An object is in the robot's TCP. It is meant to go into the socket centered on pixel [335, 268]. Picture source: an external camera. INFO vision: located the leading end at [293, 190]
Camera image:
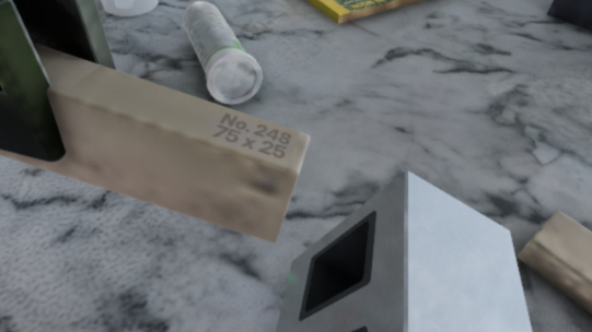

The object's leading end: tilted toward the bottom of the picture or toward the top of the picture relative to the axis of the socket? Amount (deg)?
8° up
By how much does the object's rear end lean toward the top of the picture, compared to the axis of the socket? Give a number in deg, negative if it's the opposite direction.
-8
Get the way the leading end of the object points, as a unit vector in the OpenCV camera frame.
[0.95, 0.31, 0.07]
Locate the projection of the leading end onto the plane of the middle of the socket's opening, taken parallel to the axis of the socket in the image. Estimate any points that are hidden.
[356, 223]
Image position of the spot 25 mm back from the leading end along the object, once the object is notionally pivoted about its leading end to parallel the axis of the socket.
[197, 142]
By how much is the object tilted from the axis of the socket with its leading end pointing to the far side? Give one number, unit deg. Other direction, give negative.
-14
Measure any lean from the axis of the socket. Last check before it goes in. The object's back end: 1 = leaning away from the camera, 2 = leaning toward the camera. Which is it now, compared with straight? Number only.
1
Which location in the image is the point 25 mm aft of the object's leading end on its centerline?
[194, 159]
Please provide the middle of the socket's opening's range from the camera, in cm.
9.9 cm
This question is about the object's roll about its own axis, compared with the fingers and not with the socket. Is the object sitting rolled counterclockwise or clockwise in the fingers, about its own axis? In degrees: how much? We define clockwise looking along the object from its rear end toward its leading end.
8° counterclockwise
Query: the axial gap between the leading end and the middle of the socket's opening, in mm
19.0
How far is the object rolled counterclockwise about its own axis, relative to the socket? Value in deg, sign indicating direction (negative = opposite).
7
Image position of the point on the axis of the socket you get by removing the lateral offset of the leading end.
[270, 237]
